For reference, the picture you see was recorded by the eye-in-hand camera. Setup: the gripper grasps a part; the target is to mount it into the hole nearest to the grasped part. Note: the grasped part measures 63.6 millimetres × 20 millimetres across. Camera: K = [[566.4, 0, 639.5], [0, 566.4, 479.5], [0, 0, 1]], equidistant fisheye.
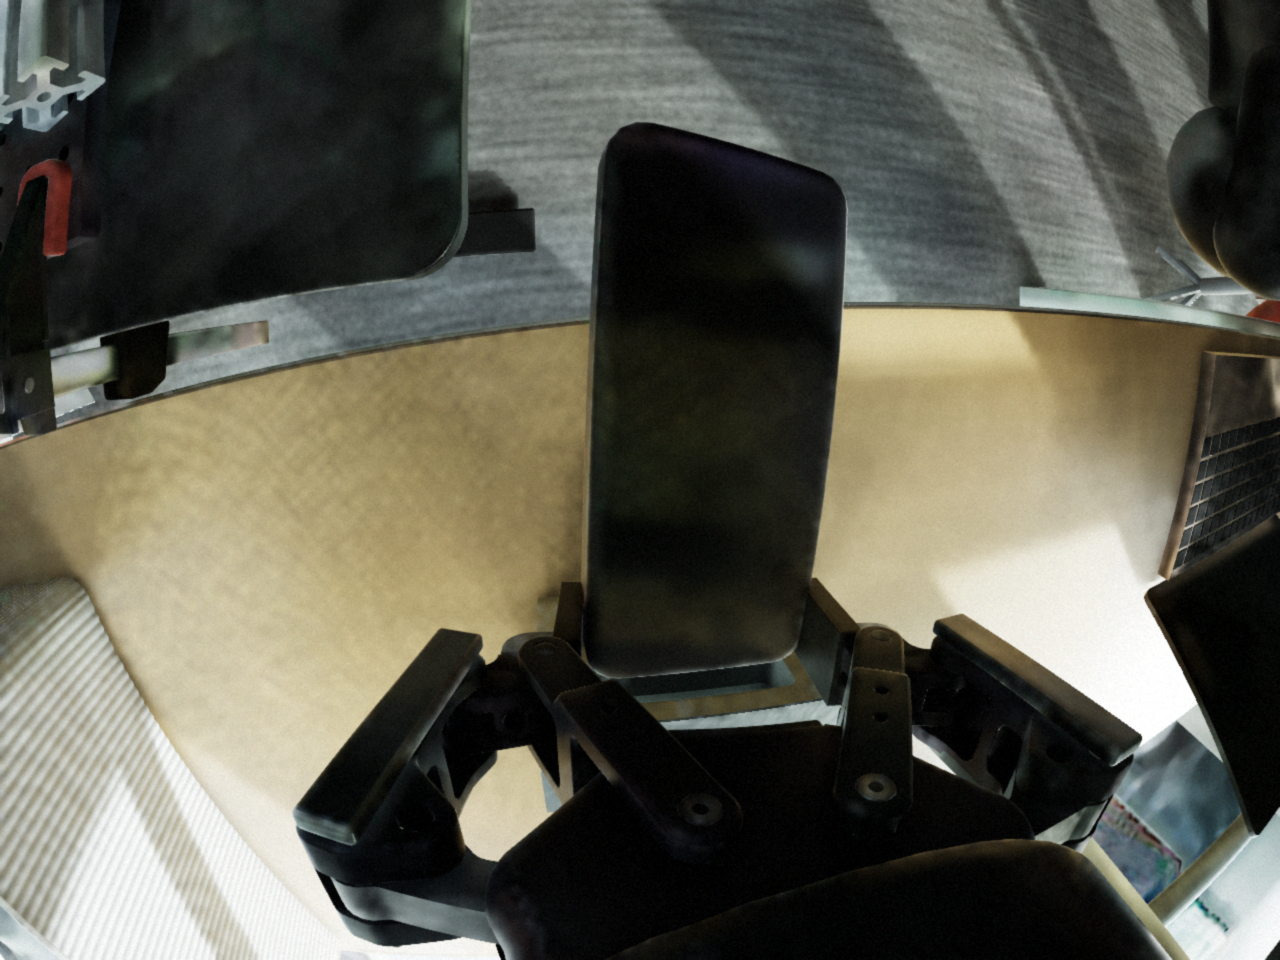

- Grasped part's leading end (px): (688, 655)
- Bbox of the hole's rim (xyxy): [589, 644, 797, 706]
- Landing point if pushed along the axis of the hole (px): (685, 699)
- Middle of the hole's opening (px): (692, 674)

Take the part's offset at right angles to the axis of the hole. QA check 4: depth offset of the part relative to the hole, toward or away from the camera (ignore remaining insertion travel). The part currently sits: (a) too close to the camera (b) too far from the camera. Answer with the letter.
a

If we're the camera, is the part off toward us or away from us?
toward us

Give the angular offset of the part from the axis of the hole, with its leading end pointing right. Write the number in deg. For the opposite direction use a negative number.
-1
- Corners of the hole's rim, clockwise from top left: (589, 661), (774, 644), (797, 684), (594, 706)

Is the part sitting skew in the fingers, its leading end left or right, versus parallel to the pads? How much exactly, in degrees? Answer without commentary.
0°

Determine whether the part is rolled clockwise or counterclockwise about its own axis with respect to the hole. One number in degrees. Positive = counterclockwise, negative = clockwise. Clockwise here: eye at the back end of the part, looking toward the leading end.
1

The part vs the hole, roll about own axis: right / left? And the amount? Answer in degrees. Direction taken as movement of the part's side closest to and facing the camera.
1° right
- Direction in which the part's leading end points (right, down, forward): [-0.04, 0.94, 0.33]
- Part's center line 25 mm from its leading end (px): (695, 584)
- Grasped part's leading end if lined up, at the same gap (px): (695, 631)

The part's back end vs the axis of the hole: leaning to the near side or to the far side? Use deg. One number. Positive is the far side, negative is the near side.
0

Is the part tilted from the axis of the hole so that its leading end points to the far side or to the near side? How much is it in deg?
0°
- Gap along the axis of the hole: 18 mm
